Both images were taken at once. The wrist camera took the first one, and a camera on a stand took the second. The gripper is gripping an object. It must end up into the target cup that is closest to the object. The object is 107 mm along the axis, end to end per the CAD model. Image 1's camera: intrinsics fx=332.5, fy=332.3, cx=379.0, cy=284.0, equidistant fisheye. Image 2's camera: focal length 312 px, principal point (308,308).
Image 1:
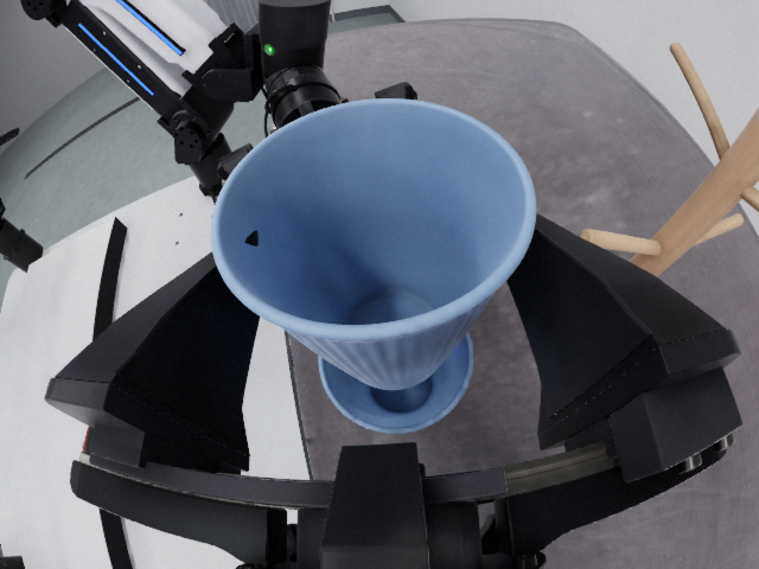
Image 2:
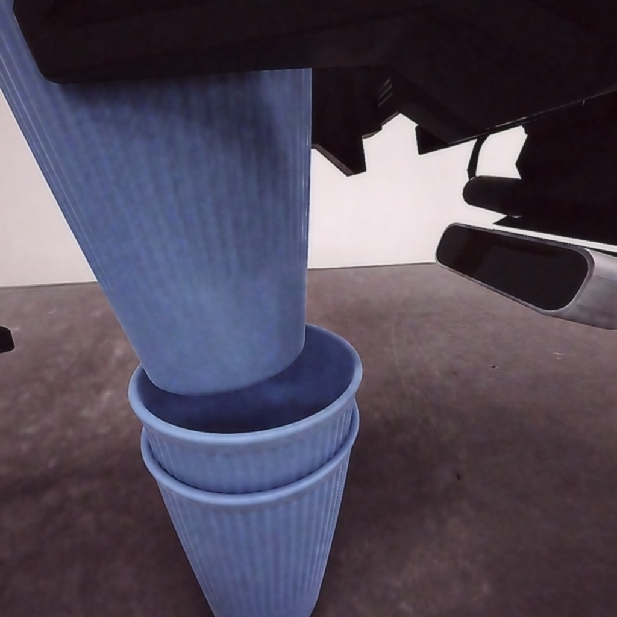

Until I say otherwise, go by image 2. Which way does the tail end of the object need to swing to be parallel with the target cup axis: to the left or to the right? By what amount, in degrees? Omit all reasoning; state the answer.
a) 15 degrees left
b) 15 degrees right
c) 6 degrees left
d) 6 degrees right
d
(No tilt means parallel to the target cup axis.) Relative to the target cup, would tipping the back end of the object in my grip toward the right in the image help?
Yes
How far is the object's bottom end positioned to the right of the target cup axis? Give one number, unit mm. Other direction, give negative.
-7.6
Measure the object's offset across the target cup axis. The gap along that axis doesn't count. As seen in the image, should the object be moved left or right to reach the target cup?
Right
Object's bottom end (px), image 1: (393,338)
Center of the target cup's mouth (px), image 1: (395,354)
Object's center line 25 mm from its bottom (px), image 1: (389,317)
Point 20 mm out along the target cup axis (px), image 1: (393,344)
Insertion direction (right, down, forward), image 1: [0.09, 0.42, 0.90]
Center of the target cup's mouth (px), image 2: (251,359)
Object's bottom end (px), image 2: (230,350)
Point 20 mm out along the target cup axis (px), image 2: (248,309)
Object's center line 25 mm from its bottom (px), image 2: (216,286)
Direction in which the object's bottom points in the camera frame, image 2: [0.10, 0.93, 0.36]
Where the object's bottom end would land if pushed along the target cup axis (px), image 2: (231,360)
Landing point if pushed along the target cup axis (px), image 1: (393,340)
